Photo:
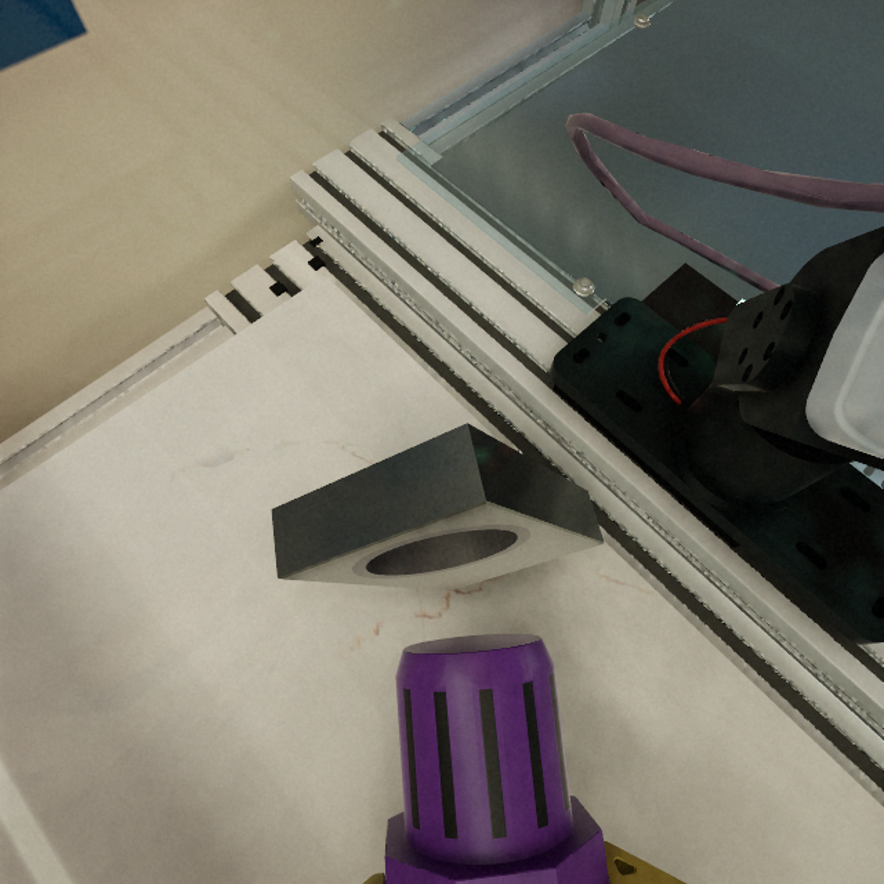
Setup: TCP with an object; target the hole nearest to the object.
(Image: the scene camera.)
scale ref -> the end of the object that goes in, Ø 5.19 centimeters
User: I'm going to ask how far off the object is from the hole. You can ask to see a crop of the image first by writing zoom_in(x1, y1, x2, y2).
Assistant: zoom_in(200, 334, 750, 884)
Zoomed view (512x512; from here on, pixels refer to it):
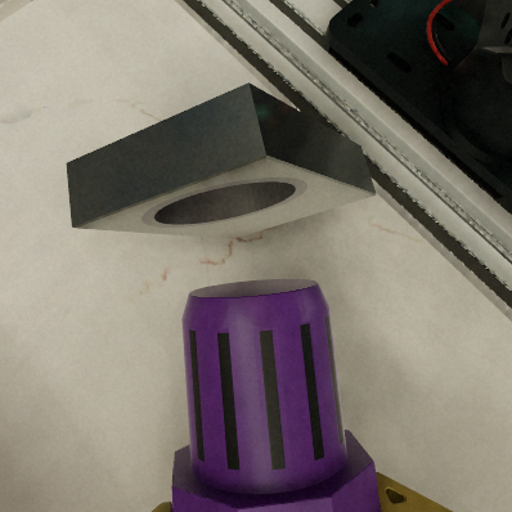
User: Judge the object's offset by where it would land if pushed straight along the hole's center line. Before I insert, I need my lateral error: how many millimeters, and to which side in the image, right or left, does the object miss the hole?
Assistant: 3.7 mm, right
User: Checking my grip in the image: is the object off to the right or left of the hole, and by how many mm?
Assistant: Right, 3.7 mm
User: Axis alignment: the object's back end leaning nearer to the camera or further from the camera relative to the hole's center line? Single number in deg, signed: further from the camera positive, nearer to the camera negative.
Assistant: 10
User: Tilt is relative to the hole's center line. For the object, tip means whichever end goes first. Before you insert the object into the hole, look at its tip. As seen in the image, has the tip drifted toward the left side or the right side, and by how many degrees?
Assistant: The right side, 7 degrees
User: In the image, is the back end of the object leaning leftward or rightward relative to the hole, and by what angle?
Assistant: Leftward, 7°
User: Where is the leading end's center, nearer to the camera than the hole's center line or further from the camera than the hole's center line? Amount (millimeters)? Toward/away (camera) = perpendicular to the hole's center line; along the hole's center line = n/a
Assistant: 2.6 mm further
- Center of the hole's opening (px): (225, 204)
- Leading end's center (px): (252, 287)
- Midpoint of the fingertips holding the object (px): (269, 488)
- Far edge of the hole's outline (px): (228, 218)
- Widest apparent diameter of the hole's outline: 144 px
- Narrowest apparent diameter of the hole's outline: 31 px
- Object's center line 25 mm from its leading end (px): (259, 362)
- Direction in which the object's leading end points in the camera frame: [-0.09, -0.97, 0.22]
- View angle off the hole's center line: 78°
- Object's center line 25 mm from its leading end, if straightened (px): (268, 363)
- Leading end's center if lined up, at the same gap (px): (242, 288)
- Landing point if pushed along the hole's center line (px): (235, 204)
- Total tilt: 12°
